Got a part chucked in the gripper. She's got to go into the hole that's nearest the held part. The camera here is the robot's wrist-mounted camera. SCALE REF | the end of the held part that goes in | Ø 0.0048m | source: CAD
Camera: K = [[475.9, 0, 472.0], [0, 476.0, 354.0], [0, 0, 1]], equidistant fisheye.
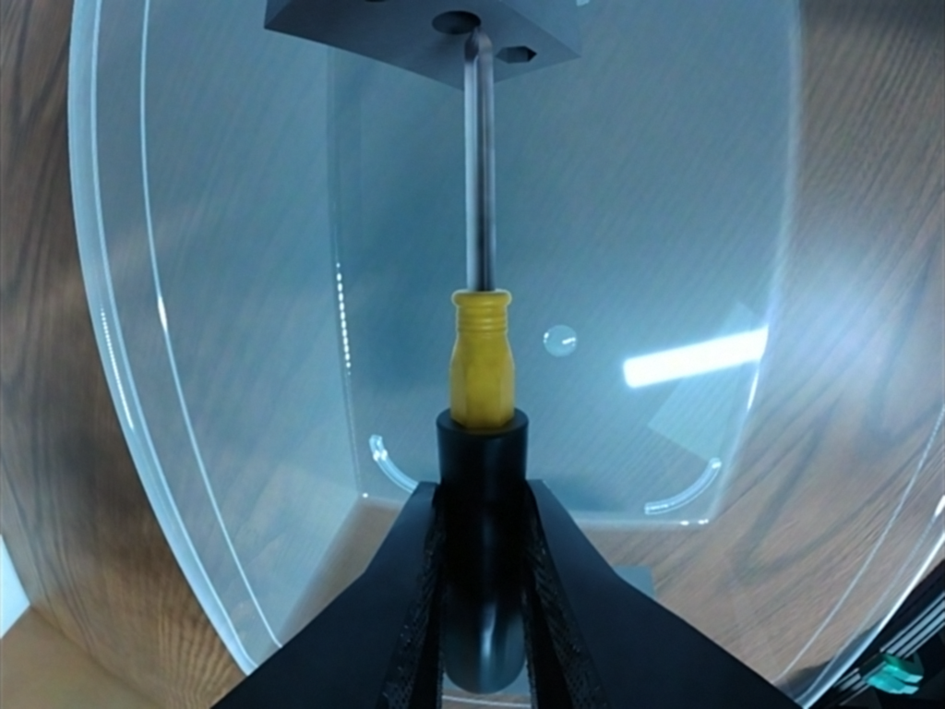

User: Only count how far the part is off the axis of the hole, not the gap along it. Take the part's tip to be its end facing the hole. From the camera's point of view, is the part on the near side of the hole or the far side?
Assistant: The near side.
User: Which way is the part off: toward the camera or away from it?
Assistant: Toward the camera, 3.3 mm.
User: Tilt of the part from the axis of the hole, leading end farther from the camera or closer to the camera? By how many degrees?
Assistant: Closer, 5°
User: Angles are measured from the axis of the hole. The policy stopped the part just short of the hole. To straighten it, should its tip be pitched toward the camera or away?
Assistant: Its tip should be pitched away from the camera.
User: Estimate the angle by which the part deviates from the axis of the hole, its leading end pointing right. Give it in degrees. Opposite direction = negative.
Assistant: 1
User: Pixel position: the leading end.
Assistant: (478, 26)
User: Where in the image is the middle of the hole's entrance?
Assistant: (456, 23)
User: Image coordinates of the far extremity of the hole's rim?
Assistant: (457, 34)
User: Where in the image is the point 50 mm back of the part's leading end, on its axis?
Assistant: (482, 300)
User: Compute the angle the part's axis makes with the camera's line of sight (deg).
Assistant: 64°
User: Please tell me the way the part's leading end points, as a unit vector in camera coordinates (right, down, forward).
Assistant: [-0.01, -0.97, -0.23]
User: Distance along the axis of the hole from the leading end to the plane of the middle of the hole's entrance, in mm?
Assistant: 3.0 mm
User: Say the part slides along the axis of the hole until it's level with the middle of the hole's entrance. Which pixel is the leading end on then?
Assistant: (477, 13)
